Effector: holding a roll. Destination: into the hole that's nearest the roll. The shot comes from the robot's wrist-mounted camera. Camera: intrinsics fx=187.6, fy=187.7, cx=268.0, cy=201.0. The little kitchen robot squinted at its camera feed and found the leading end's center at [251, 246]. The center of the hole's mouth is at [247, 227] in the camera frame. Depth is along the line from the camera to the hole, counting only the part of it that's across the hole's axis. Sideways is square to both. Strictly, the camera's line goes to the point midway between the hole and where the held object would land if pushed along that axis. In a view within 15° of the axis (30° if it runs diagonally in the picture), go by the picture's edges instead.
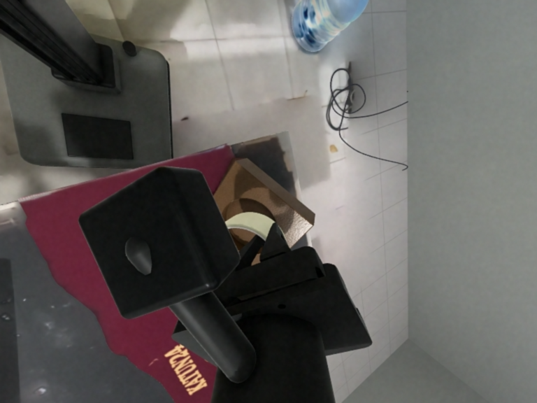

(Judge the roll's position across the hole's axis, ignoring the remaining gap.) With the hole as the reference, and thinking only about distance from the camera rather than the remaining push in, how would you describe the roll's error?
Closer to the camera than the target
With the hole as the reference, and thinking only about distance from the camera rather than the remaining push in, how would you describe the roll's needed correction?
Further from the camera
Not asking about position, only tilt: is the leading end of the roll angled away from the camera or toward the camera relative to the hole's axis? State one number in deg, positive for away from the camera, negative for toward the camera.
9
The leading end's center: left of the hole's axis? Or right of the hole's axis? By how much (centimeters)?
Right, 2.0 cm
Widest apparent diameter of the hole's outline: 61 px
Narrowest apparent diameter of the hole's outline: 51 px
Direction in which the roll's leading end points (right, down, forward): [0.19, -0.16, 0.97]
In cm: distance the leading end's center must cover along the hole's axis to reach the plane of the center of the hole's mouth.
Unclear from this far: roughly 3 to 5.9 cm. A closer look would help.
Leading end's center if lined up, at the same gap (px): [233, 244]
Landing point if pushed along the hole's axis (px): [263, 229]
